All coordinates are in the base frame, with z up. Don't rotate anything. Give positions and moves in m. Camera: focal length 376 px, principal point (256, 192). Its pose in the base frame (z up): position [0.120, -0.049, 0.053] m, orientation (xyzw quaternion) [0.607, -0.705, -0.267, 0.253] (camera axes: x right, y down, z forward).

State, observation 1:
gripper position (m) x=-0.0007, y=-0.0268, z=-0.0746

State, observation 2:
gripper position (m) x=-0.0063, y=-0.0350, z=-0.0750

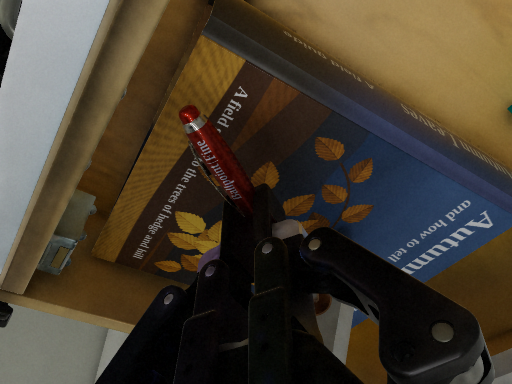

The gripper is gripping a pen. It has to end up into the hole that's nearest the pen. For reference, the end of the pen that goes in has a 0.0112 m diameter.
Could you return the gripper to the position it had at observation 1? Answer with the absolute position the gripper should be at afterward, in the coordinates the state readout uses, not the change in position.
x=-0.0007, y=-0.0268, z=-0.0746
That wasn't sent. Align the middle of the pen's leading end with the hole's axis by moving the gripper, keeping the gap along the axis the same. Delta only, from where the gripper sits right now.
x=-0.0003, y=0.0009, z=-0.0016
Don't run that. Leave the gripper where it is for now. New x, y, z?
x=-0.0063, y=-0.0350, z=-0.0750
